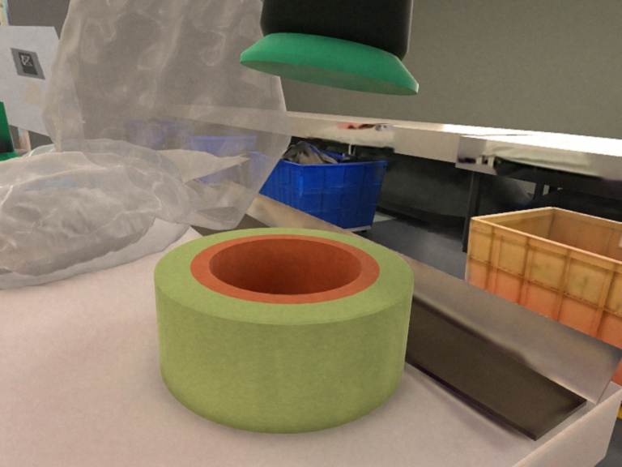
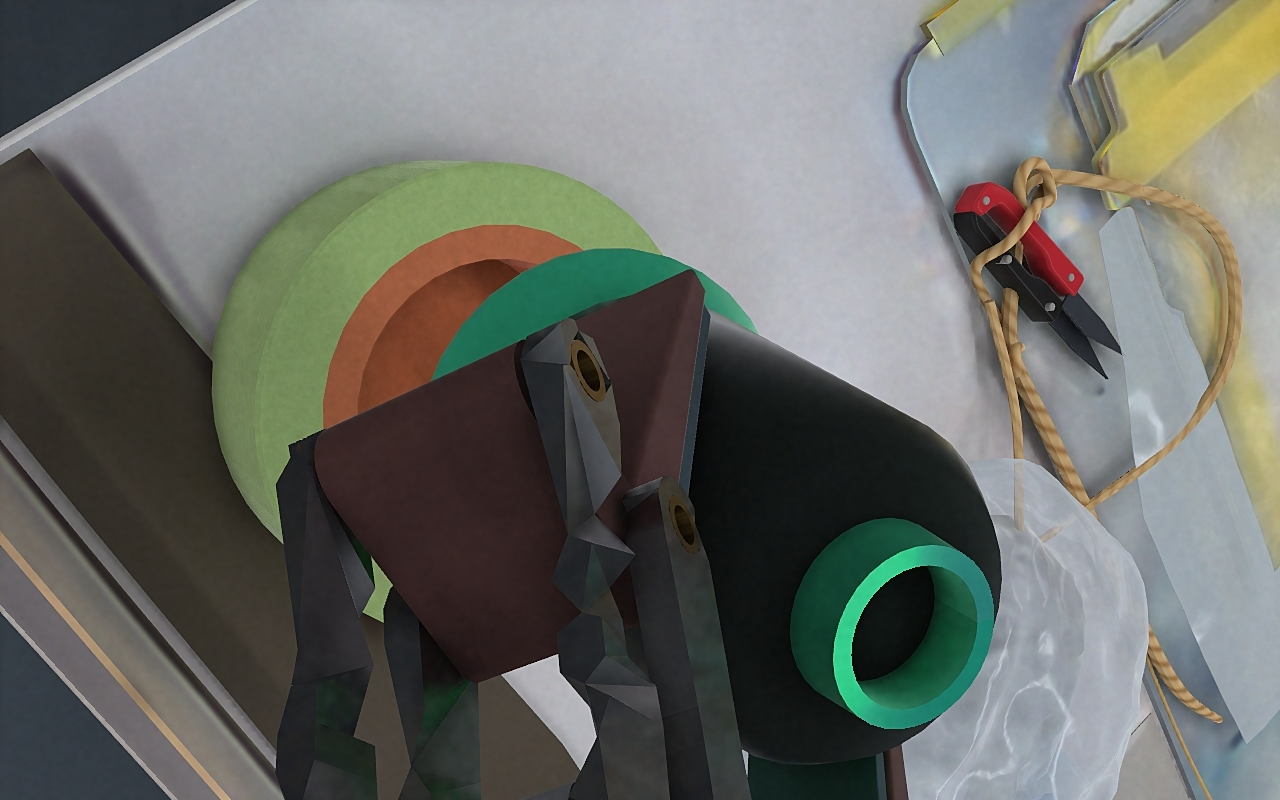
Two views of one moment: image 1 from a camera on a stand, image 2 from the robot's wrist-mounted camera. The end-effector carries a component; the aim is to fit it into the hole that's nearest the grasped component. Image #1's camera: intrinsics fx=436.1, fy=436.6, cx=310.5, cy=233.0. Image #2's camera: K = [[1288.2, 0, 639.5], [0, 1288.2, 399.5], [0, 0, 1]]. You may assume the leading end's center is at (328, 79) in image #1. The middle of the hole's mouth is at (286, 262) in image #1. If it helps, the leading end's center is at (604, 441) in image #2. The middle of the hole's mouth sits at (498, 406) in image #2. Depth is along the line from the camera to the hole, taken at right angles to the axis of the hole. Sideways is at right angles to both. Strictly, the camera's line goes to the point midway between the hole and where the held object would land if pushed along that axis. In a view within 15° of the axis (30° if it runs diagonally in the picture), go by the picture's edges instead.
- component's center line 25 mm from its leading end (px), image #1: (340, 10)
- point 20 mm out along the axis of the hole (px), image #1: (287, 220)
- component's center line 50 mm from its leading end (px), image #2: (729, 522)
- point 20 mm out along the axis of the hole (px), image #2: (534, 421)
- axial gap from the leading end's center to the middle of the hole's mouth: 80.0 mm
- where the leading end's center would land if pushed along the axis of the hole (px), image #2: (440, 375)
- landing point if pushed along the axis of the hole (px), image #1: (318, 270)
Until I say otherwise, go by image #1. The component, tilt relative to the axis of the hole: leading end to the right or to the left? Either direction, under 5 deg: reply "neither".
left
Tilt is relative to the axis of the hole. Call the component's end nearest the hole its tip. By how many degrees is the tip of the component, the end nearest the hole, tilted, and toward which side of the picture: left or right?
7° to the left
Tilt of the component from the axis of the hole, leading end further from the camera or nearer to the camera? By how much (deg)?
nearer, 2 deg
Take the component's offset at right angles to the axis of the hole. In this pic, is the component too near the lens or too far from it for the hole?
Too near
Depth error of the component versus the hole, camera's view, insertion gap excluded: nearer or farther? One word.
nearer
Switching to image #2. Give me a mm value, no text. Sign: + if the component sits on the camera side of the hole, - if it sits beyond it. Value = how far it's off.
17.0
